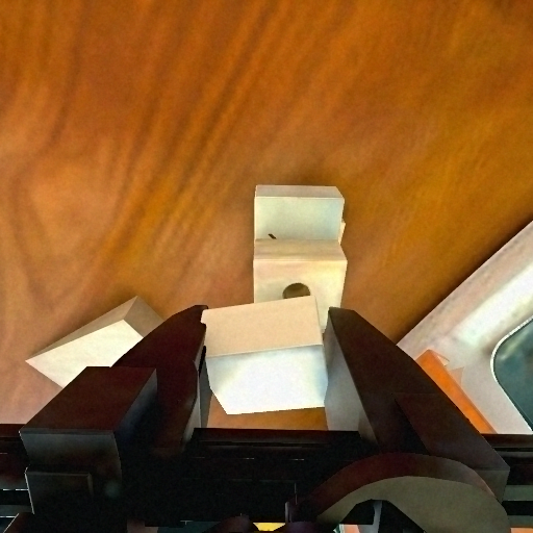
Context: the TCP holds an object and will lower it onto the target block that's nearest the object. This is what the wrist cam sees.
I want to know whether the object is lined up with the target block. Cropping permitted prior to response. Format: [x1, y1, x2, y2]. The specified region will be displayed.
[150, 180, 460, 490]
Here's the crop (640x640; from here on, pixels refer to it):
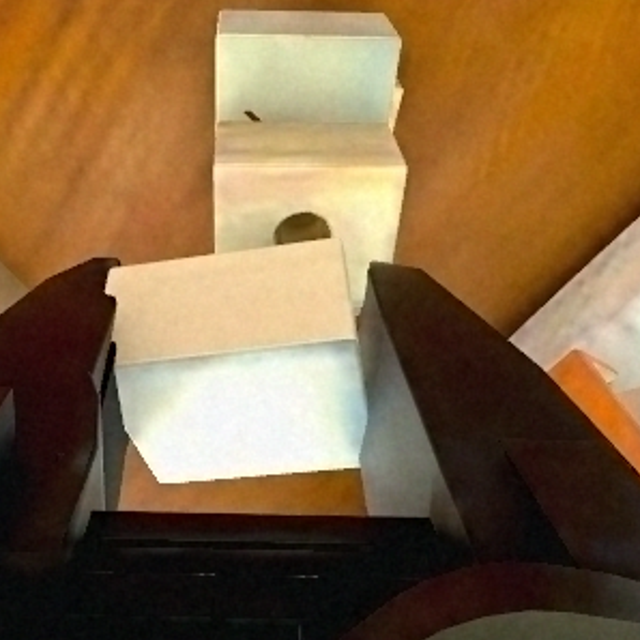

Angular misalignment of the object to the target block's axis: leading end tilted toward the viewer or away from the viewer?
Toward

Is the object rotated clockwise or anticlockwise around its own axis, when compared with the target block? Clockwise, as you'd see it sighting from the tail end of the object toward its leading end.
Anticlockwise

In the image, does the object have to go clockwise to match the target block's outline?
Yes.

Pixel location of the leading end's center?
(245, 320)

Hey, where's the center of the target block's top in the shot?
(305, 241)

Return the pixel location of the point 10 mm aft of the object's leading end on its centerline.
(244, 383)

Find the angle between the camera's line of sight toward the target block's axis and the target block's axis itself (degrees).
37

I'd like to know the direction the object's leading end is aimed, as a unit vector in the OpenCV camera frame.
[0.01, -0.65, 0.76]

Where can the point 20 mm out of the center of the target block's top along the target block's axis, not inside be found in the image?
(317, 326)

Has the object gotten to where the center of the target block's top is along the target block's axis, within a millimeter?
No

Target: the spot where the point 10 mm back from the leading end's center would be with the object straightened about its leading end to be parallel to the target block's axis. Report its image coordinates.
(245, 375)

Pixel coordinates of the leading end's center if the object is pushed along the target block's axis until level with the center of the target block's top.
(245, 244)

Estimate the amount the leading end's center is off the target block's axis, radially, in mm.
10.0
